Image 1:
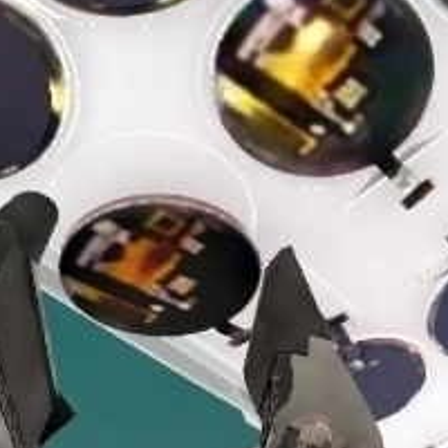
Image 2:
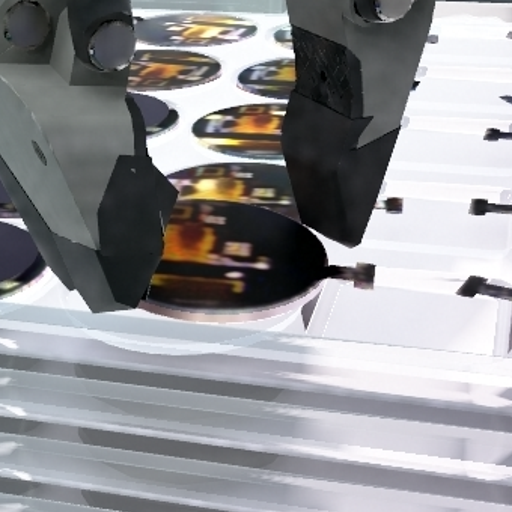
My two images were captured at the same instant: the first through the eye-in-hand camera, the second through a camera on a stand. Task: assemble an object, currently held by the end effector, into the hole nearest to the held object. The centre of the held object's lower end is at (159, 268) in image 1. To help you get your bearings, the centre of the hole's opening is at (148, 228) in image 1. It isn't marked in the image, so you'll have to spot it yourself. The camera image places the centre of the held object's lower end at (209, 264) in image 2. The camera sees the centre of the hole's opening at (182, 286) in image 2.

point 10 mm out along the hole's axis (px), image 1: (146, 257)
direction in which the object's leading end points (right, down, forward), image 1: [0.05, -0.74, 0.66]
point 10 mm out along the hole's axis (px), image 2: (181, 240)
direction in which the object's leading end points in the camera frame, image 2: [-0.01, 0.85, 0.52]
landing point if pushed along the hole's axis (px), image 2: (209, 295)
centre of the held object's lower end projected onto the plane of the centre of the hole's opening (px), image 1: (160, 249)

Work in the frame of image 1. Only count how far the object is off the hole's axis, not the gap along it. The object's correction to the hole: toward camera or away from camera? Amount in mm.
Toward camera, 6.0 mm.

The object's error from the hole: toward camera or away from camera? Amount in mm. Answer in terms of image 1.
Away from camera, 6.0 mm.

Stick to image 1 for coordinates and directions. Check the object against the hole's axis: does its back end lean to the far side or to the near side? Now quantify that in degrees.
far side, 6°

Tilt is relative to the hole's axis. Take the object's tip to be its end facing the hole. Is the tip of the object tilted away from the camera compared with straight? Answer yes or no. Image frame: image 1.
no

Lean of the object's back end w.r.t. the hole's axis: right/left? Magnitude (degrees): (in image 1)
right, 1°

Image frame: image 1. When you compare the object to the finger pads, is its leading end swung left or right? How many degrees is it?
Hard to tell from this view: somewhere between 16° left and 14° right. A closer look or another angle would help.
